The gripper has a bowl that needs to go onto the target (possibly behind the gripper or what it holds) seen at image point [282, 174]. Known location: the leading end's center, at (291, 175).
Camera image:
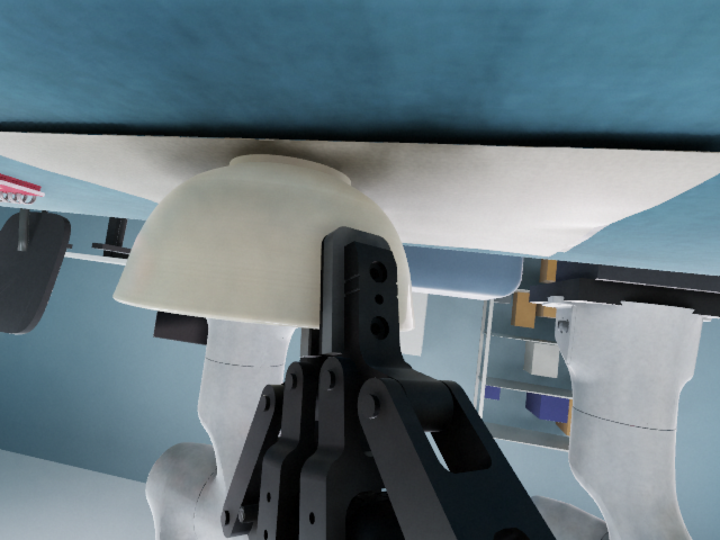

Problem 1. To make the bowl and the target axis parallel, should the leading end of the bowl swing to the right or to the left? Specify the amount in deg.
1 degree right

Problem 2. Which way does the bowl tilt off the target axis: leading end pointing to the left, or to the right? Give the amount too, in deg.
1 degree left

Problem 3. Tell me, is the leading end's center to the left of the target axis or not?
No

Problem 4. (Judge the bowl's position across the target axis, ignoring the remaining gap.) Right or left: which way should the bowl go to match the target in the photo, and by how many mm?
Left, 3.8 mm

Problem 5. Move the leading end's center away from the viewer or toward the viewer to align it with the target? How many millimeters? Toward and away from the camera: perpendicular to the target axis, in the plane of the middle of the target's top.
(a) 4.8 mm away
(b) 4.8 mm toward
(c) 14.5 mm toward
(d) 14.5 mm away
a

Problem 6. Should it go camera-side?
No.
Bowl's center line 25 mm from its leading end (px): (284, 233)
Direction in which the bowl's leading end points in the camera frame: [0.11, -0.99, 0.06]
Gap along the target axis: 1.2 mm
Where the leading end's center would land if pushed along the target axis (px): (292, 173)
